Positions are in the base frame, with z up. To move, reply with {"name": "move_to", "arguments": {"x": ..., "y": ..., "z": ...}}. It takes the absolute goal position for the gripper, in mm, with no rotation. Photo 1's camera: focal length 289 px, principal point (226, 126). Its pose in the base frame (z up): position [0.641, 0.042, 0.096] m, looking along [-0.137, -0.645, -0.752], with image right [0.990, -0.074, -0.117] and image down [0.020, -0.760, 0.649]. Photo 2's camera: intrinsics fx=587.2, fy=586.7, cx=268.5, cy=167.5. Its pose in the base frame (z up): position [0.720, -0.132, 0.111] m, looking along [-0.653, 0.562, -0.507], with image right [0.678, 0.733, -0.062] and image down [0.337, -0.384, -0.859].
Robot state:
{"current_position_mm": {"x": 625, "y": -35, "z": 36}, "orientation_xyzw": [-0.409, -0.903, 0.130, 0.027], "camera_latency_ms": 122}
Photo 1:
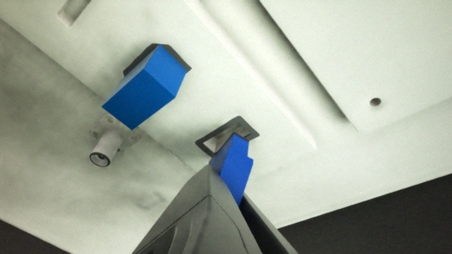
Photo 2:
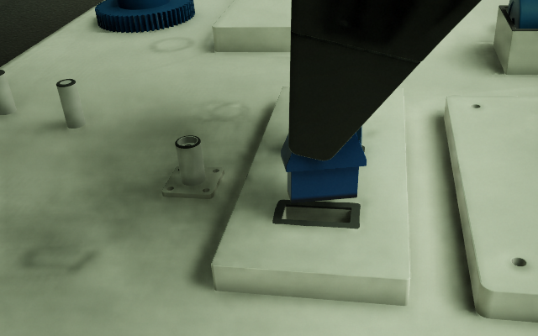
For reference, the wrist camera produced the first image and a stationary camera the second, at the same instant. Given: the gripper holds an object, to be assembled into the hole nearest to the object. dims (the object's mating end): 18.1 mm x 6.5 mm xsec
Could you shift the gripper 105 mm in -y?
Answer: {"name": "move_to", "arguments": {"x": 625, "y": -140, "z": 36}}
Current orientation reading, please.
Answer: [-0.409, -0.903, 0.130, 0.027]
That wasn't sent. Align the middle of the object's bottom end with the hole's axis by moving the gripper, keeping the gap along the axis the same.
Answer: {"name": "move_to", "arguments": {"x": 623, "y": -35, "z": 36}}
